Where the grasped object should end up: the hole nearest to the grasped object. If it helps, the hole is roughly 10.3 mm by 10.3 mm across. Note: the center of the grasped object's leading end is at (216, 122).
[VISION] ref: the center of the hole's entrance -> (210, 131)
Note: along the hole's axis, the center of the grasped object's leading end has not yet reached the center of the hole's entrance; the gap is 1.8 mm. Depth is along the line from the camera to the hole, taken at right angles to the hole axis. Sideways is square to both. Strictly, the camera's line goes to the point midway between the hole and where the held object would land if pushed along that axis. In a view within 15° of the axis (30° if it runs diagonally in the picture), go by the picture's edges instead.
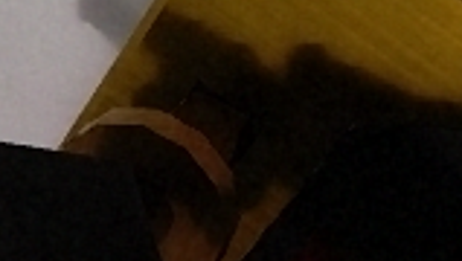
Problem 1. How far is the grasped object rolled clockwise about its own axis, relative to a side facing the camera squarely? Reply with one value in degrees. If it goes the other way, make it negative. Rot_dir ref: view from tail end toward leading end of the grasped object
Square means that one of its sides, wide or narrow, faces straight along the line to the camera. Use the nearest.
-17
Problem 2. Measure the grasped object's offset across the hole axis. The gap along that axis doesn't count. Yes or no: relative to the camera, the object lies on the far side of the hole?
No
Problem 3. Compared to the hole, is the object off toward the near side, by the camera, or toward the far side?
Toward the near side, 3 mm.
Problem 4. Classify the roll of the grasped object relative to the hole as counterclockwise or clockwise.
counterclockwise
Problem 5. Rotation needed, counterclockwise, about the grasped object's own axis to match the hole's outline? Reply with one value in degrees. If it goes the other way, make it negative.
-13
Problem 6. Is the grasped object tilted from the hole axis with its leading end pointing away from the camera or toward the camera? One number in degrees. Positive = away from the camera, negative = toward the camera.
0
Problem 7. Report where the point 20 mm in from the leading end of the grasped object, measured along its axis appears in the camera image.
(159, 185)
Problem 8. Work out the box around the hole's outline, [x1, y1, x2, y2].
[164, 84, 257, 177]
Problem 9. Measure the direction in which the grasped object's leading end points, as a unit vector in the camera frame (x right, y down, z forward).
[0.41, -0.41, 0.81]
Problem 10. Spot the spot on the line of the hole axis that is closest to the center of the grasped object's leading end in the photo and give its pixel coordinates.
(205, 136)
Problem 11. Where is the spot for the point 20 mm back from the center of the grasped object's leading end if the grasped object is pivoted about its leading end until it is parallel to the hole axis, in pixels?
(159, 184)
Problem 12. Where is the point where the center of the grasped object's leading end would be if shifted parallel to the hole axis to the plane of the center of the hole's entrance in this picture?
(221, 117)
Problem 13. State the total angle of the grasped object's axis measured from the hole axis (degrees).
0 degrees
